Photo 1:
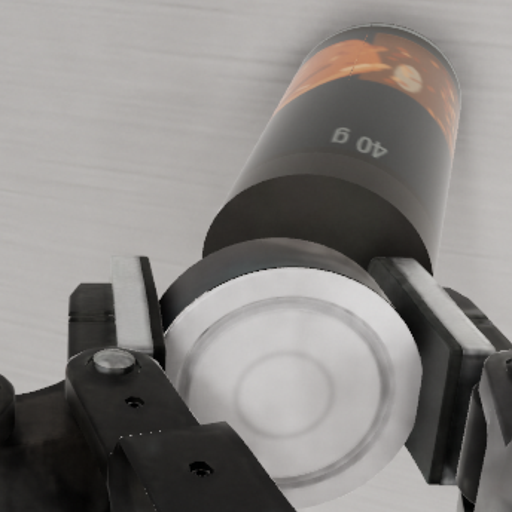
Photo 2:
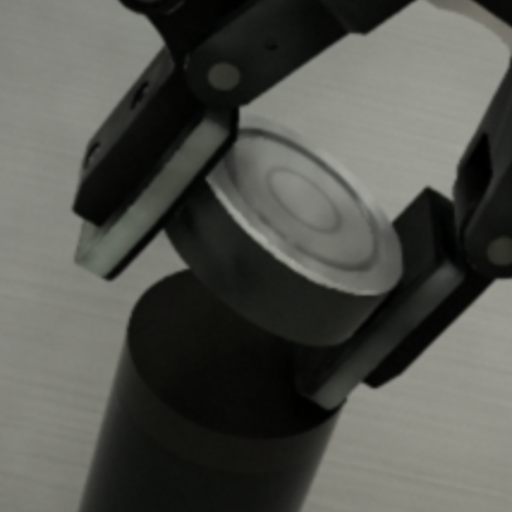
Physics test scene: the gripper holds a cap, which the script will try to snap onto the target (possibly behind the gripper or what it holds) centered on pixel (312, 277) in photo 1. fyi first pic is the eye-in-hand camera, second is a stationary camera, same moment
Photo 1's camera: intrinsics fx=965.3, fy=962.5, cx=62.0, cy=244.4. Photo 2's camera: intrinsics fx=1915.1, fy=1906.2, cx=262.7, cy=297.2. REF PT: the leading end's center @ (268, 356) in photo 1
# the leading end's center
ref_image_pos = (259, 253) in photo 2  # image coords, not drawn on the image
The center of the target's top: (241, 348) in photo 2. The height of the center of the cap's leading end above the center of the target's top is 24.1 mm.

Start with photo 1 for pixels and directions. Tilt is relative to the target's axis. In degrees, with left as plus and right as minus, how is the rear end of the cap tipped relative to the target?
-19°

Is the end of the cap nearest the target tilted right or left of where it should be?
left

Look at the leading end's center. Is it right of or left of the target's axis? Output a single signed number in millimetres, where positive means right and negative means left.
-2

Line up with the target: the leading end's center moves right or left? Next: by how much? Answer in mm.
right, 2 mm

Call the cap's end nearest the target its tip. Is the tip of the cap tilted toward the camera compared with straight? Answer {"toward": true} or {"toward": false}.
{"toward": false}

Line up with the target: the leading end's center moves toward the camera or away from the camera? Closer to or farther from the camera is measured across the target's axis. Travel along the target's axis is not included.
toward
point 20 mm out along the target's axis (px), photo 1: (290, 340)
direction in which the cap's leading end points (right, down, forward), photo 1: [0.02, -0.35, 0.94]
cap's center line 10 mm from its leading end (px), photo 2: (294, 211)
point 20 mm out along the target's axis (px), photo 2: (268, 269)
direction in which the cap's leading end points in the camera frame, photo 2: [-0.57, 0.67, 0.47]
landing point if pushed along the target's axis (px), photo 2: (227, 349)
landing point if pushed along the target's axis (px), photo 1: (297, 279)

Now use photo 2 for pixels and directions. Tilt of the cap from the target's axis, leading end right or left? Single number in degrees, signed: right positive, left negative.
-19

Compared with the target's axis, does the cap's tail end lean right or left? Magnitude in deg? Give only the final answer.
right, 19°

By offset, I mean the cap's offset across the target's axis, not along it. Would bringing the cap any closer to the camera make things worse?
Yes

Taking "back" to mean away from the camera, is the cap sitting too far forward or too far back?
too far forward
